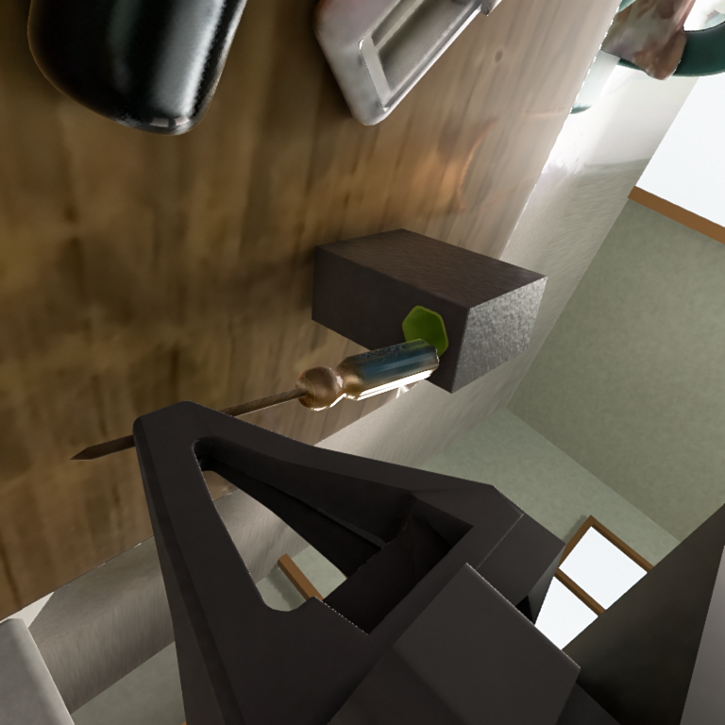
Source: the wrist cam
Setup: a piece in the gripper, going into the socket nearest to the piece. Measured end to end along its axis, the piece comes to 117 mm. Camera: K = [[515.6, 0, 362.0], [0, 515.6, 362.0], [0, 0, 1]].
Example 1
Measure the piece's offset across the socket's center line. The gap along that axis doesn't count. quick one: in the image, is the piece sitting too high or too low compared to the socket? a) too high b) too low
b

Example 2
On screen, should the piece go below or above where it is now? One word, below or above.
above

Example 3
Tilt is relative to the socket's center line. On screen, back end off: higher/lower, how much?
Higher, 6°

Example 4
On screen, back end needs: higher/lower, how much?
Lower, 6°

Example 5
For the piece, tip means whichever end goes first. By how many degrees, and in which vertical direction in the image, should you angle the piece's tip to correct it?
6° up
